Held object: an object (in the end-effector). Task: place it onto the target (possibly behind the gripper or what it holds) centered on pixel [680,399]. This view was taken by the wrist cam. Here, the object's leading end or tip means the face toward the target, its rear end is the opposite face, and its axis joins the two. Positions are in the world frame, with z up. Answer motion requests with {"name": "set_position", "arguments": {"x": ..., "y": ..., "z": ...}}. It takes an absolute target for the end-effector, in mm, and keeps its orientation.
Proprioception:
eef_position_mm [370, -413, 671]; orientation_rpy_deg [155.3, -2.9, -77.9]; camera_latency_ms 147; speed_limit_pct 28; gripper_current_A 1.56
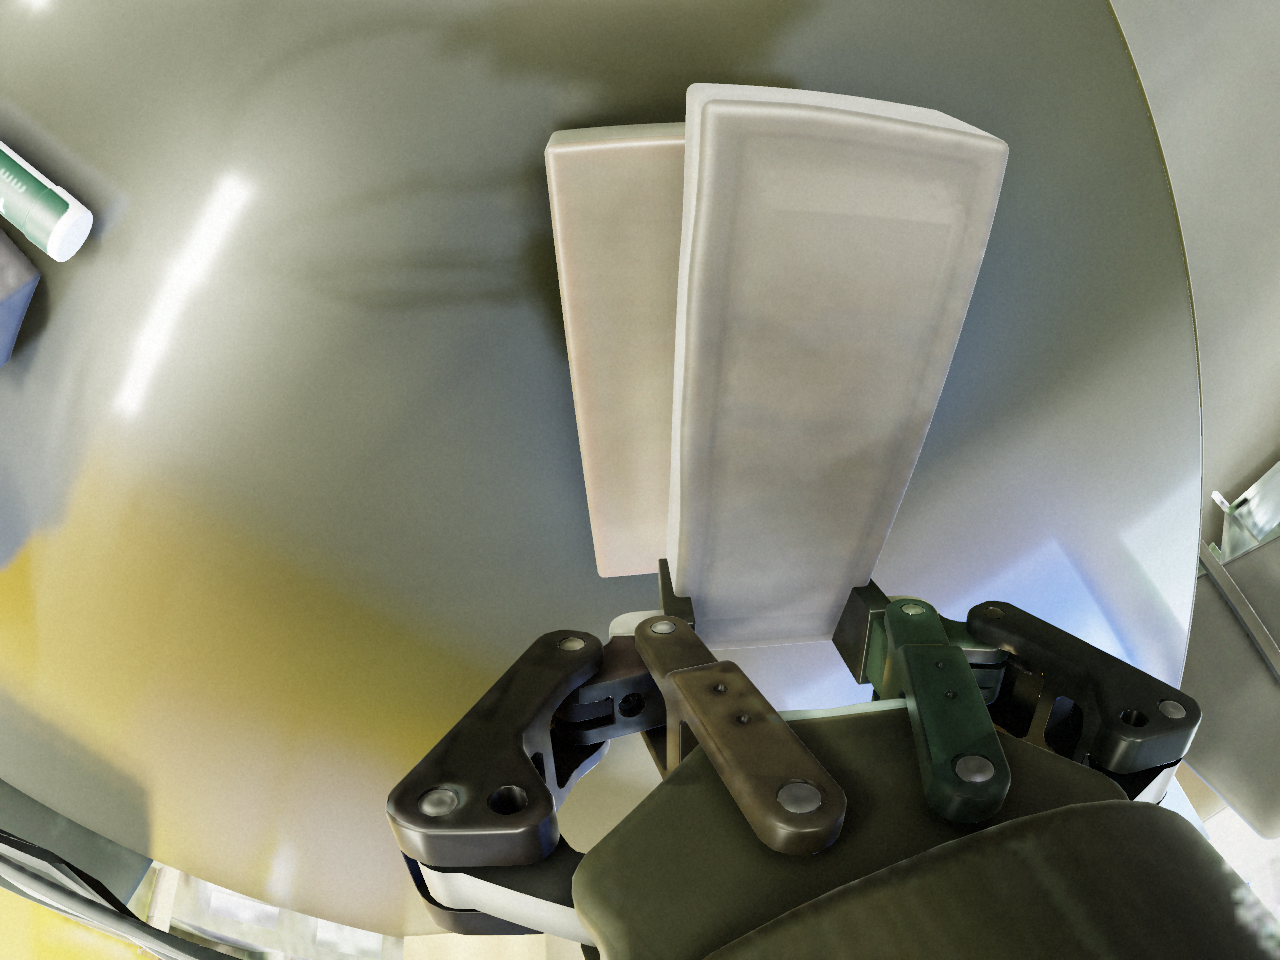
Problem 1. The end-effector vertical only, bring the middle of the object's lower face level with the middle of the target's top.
{"name": "set_position", "arguments": {"x": 370, "y": -413, "z": 660}}
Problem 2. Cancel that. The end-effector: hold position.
{"name": "set_position", "arguments": {"x": 370, "y": -413, "z": 671}}
